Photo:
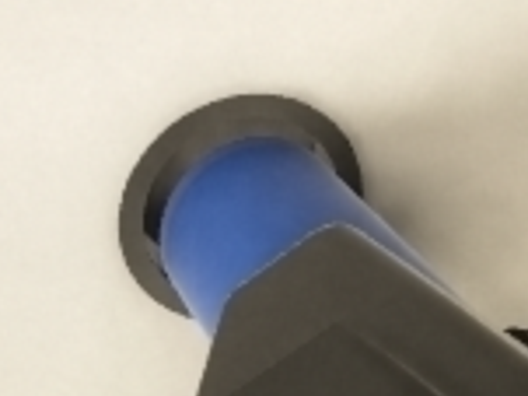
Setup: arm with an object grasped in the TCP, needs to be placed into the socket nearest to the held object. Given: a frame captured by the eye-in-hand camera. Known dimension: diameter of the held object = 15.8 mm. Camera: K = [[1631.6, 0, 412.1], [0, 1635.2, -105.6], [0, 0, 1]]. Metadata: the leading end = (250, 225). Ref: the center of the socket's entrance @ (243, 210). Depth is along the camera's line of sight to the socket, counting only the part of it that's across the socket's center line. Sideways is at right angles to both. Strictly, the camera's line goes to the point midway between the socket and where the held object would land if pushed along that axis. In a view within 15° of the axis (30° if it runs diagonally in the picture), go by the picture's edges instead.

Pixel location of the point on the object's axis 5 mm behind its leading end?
(269, 248)

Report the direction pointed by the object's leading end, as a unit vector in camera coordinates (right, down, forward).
[-0.39, -0.19, 0.90]

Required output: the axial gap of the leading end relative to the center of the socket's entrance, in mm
2.3 mm

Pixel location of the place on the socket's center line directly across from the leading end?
(250, 223)

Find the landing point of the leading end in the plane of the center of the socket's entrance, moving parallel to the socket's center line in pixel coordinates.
(243, 212)

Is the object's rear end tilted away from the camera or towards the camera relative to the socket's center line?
Towards

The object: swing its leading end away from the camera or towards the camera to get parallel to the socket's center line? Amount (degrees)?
Towards, 3°

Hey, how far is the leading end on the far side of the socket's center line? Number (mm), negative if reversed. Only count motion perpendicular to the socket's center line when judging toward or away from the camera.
0.2

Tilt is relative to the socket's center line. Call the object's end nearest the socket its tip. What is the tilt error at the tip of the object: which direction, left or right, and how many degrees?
Left, 5°

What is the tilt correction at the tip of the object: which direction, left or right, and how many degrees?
Right, 5°

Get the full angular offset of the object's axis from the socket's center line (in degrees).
6°
